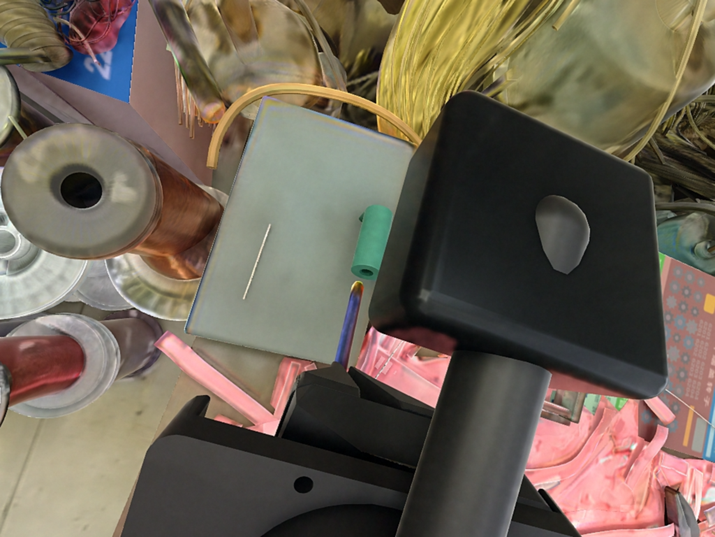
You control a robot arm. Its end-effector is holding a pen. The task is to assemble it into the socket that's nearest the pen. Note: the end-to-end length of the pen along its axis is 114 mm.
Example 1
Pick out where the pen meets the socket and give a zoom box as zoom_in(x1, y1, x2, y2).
zoom_in(300, 220, 400, 320)
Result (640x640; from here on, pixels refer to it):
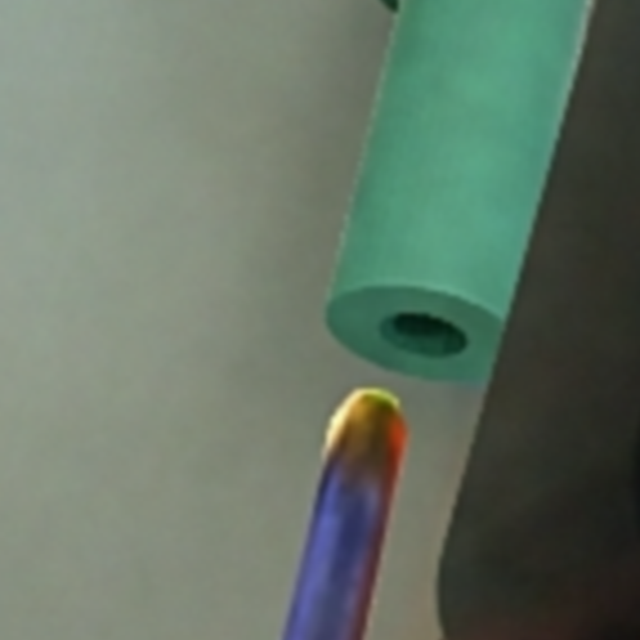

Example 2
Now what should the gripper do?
Swing the pen's back end 7.8° farther from the camera, pivoting on its leading end. Shift the pen 3.6 mm right and 3.8 mm closer to the camera. Then push it straight in.

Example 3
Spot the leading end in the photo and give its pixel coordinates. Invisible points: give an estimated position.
(375, 402)

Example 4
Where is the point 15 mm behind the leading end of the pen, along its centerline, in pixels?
(349, 519)

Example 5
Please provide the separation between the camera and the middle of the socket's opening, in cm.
20.4 cm

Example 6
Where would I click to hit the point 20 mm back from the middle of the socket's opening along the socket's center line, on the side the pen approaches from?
(387, 500)

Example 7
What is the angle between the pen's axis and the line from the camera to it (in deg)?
58.2

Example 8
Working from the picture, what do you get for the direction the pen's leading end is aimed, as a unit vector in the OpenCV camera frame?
[0.19, -0.80, 0.57]

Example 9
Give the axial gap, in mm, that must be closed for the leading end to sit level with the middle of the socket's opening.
7.5 mm

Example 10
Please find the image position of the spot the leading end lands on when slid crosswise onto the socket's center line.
(410, 395)

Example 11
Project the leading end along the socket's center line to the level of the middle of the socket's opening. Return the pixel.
(388, 343)

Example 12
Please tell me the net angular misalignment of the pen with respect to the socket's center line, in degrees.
7.8
